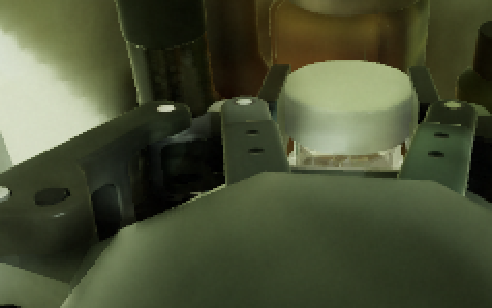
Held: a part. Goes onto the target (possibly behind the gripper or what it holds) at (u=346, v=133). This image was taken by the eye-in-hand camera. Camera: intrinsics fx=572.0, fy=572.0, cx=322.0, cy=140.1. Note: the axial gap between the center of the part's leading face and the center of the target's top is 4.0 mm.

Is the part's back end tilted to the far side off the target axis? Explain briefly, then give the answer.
If it were straight, the part would be seen about 58° from end-on
It's seen about 63° from end-on
Its back end leans 63 - 58 = 5° to the far side, so its leading end points to the near side
Answer: yes
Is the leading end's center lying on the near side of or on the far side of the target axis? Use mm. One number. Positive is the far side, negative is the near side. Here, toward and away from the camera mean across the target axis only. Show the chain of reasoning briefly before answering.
Leading end at (347,123), target at (346,133)
Gap along the axis ≈ 4.0 mm
Pushed straight on, it lands at (347,134)
Its miss has a component of 0.4 px to the near side
Scale that way ≈ 1.7 px/mm
Offset = 0.4 / 1.7 = 0.2 mm
Answer: -0.2
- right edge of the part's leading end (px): (412,125)
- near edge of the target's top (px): (346,165)
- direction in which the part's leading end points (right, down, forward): [0.00, 0.88, 0.48]
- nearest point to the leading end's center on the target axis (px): (347,123)
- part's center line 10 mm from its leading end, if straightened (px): (348,95)
